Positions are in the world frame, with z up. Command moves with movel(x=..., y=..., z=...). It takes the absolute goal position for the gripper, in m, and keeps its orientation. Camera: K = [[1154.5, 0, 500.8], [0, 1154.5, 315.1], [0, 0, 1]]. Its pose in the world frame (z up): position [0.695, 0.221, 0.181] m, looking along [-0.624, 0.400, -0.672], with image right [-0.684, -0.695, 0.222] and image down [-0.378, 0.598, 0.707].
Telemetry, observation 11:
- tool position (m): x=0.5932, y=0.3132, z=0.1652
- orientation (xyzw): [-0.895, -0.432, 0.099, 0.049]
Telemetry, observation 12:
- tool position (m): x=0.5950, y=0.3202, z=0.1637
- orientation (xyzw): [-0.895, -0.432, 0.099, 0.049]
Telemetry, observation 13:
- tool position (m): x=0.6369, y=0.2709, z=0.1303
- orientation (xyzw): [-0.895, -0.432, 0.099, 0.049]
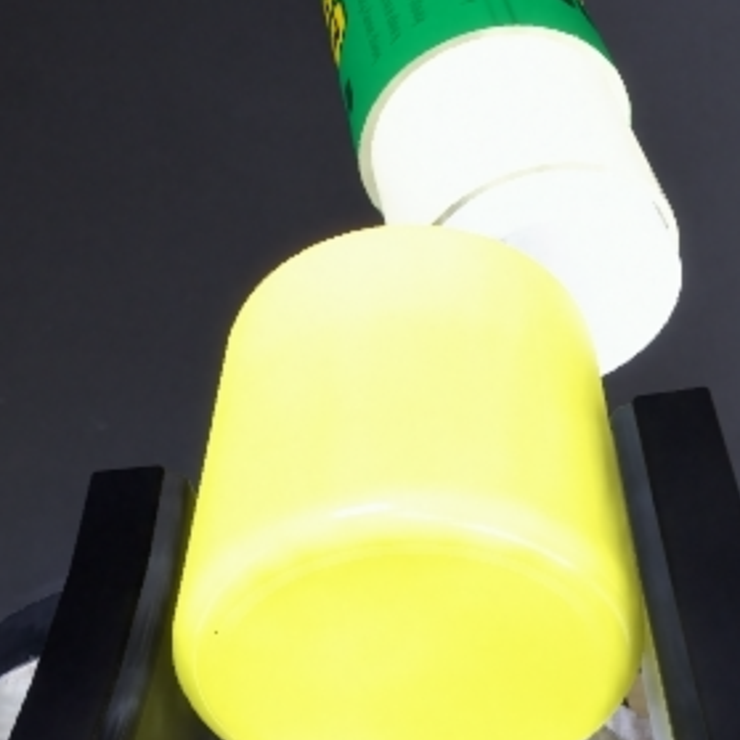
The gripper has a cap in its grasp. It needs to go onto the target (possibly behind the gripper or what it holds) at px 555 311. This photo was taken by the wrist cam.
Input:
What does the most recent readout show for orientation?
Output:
[-0.895, -0.432, 0.099, 0.049]

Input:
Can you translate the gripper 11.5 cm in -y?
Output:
movel(x=0.6369, y=0.1559, z=0.1303)
